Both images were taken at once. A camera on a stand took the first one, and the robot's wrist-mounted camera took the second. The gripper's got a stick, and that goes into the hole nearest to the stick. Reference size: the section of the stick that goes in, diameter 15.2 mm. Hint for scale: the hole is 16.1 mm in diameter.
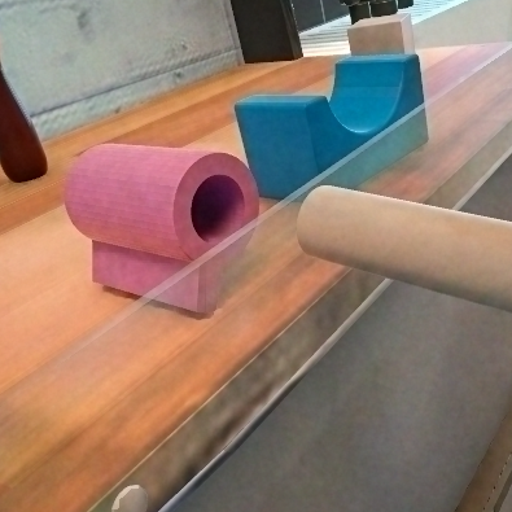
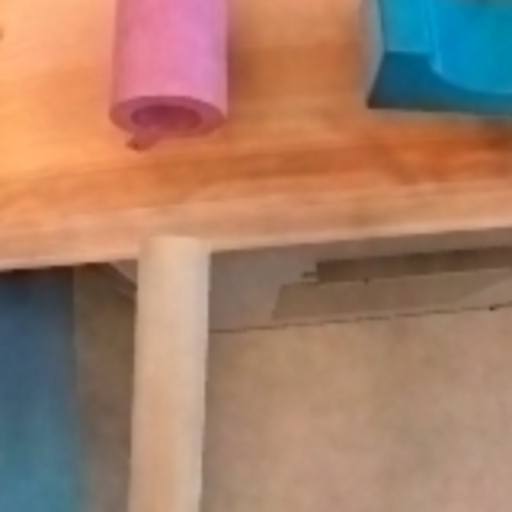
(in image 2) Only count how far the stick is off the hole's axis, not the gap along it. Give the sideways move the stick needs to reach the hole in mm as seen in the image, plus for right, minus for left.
-2.6 mm
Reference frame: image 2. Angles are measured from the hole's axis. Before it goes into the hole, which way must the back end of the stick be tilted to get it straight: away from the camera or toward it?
The back end must be tilted 4° toward the camera.
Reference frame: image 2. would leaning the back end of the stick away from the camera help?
no
